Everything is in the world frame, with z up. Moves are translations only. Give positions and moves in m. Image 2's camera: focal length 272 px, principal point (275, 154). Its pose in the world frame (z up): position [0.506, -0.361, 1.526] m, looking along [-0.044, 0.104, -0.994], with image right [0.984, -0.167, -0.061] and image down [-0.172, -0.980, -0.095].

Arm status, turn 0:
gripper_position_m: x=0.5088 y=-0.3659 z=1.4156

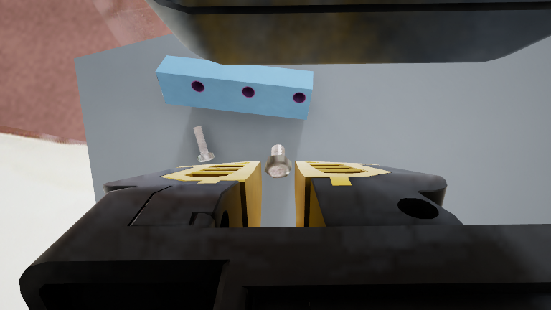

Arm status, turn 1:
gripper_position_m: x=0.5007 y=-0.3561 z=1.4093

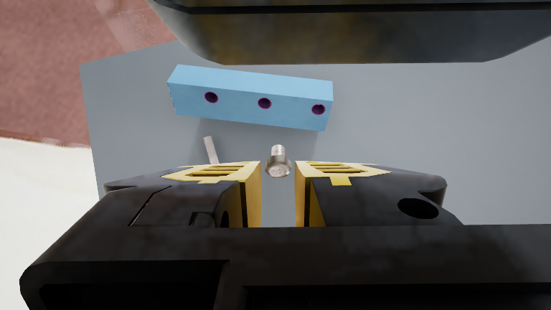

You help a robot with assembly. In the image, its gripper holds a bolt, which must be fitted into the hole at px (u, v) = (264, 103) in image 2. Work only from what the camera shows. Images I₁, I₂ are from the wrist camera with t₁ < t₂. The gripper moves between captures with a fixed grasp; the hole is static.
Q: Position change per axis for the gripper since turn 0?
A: x=-0.0081 y=0.0098 z=-0.0063
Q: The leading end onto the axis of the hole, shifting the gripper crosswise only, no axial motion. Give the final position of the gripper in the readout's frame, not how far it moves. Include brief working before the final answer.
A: Now at x=0.5007 y=-0.3561 z=1.4093
Move by x=-0.0094 y=0.0036 z=0.0015
x: 0.5007 - 0.0094 = 0.4913
y: -0.3561 + 0.0036 = -0.3525
z: 1.4093 + 0.0015 = 1.4108
Final answer: x=0.4913 y=-0.3525 z=1.4108
